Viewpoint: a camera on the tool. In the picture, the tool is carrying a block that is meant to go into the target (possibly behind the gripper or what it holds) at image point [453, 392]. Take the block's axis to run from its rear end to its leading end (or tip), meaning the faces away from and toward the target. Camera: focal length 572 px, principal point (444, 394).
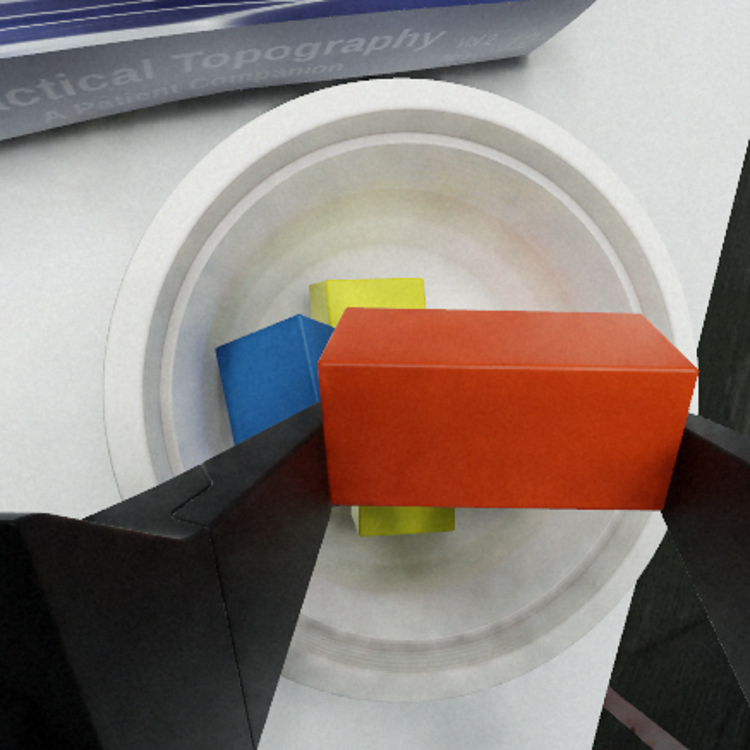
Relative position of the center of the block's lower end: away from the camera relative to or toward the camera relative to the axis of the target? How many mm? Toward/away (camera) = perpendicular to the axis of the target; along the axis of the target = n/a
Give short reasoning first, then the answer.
Leading end at (489, 376), target at (453, 392)
Gap along the axis ≈ 23.9 mm
Pushed straight in, it lands at (450, 378)
Its miss has a component of 2.6 px toward the camera
Scale that way ≈ 3.74 px/mm
Offset = 2.6 / 3.74 = 0.7 mm
Answer: 0.7 mm toward

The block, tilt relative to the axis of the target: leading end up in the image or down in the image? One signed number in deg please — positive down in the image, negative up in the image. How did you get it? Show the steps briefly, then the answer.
Leading end at (489, 376)
20 mm back along its center line: (497, 426)
If it were straight, that would be at (535, 374)
The difference has a component of 51.5 px down in the image
At about 5.59 px/mm, that's 51.5 / 5.59 = 9.2 mm
Its rear end leans asin(9.2 / 20) = 27° that way, so its leading end points up in the image
Answer: -27

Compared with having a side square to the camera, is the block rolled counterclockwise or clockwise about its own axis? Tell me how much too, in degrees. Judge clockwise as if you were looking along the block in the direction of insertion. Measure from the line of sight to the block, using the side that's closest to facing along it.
12° clockwise

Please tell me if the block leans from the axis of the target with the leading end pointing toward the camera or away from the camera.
away

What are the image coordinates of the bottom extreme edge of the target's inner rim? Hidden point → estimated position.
(459, 669)

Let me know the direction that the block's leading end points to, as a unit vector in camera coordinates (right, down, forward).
[0.00, -0.48, 0.88]
